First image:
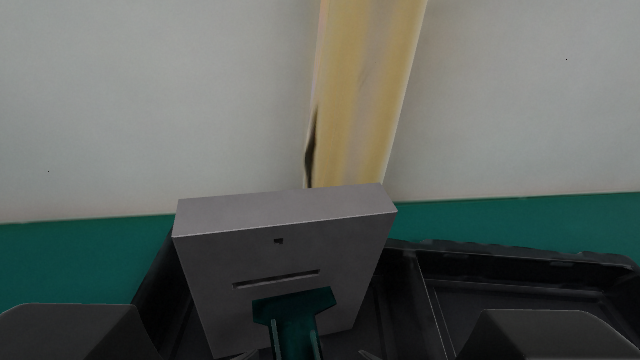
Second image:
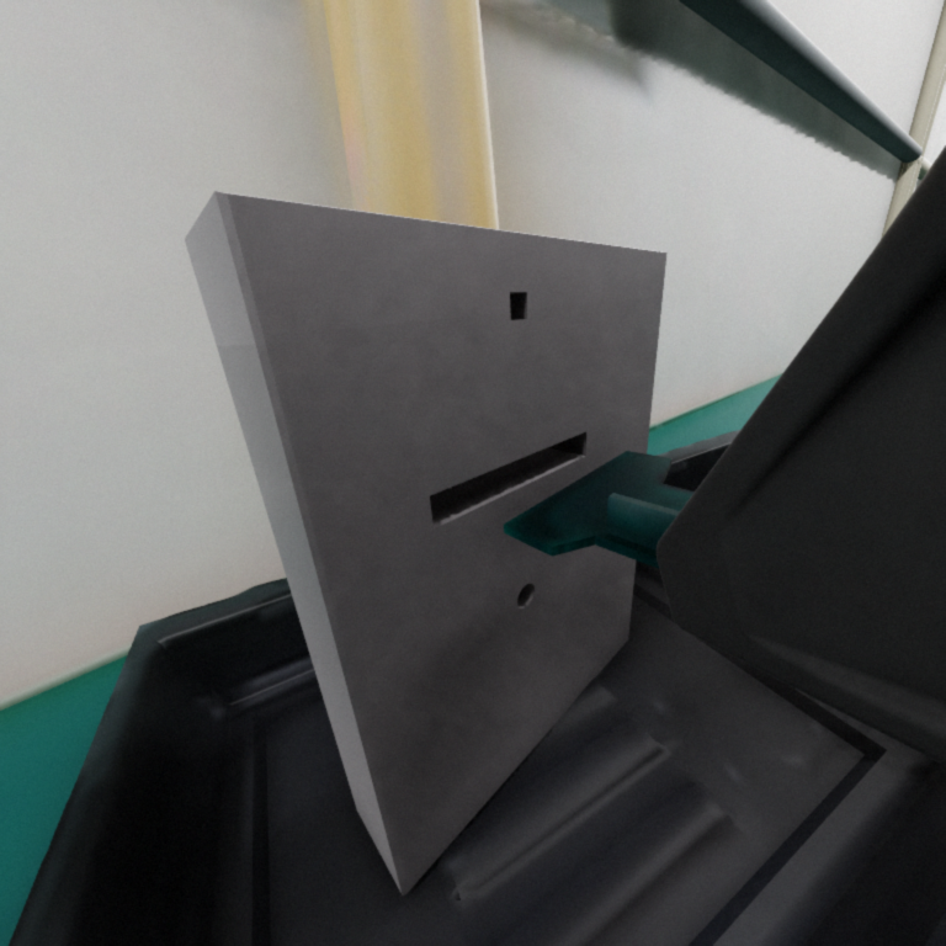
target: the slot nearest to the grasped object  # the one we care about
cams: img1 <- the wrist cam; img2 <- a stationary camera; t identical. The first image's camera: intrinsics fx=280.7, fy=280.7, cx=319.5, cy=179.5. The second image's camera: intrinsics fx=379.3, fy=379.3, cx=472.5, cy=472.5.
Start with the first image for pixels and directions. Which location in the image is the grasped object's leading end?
[291, 292]
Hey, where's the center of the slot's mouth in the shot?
[277, 279]
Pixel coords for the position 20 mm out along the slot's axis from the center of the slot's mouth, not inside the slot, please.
[282, 310]
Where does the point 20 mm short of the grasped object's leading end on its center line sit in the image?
[298, 326]
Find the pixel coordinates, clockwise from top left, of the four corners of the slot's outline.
[231, 283], [320, 268], [319, 275], [232, 289]
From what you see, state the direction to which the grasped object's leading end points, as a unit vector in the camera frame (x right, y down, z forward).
[-0.25, -0.64, 0.73]
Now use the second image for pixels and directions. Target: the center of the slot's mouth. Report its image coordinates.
[523, 472]
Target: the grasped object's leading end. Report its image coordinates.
[572, 485]
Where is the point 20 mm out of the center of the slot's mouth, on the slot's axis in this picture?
[600, 494]
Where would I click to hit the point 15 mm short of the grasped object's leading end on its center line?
[634, 503]
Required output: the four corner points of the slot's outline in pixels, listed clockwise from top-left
[429, 496], [586, 431], [585, 456], [433, 529]
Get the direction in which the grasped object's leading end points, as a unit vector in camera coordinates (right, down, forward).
[-0.68, -0.24, 0.69]
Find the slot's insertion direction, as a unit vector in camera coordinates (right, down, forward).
[-0.67, -0.22, 0.71]
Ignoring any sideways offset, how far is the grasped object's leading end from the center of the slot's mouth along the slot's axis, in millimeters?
8 mm
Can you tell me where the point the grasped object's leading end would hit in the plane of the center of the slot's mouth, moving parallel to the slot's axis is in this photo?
[543, 476]
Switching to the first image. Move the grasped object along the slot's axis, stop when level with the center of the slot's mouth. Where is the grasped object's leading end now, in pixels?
[289, 280]
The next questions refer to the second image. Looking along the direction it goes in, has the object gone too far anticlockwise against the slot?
Yes
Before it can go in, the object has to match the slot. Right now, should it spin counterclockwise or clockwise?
clockwise
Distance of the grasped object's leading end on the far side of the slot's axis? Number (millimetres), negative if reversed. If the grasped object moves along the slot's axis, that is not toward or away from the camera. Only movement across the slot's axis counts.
8
